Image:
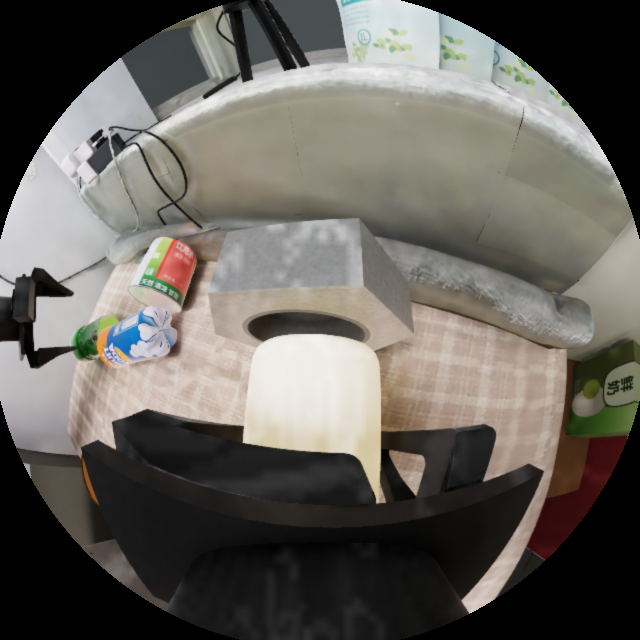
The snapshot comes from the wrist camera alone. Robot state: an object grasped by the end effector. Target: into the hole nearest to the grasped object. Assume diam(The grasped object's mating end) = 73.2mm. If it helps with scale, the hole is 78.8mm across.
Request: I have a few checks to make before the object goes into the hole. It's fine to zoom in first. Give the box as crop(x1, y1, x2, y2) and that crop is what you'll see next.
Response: crop(240, 260, 490, 510)
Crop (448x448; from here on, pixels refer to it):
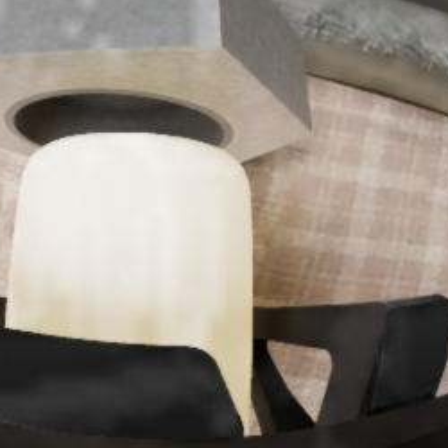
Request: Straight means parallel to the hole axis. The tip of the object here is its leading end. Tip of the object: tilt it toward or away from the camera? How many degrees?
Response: Toward, 2°
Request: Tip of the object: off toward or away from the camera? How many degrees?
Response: Away, 2°
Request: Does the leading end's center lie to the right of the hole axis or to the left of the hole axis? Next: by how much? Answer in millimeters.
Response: right, 7.0 mm
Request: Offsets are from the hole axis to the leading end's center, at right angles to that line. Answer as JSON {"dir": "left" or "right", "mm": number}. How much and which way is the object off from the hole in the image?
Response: {"dir": "right", "mm": 7.0}
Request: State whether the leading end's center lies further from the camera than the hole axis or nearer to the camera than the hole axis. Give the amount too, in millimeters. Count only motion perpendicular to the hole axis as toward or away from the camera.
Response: nearer, 15.7 mm
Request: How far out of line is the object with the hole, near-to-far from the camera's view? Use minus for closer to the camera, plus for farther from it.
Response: -15.7 mm
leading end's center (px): [136, 164]
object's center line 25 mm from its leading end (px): [132, 240]
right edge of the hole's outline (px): [221, 142]
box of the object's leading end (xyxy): [37, 128, 236, 186]
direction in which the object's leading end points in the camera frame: [0.04, -0.91, 0.41]
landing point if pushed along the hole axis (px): [138, 123]
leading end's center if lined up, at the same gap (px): [115, 173]
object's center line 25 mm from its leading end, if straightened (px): [132, 240]
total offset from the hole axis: 17.2 mm
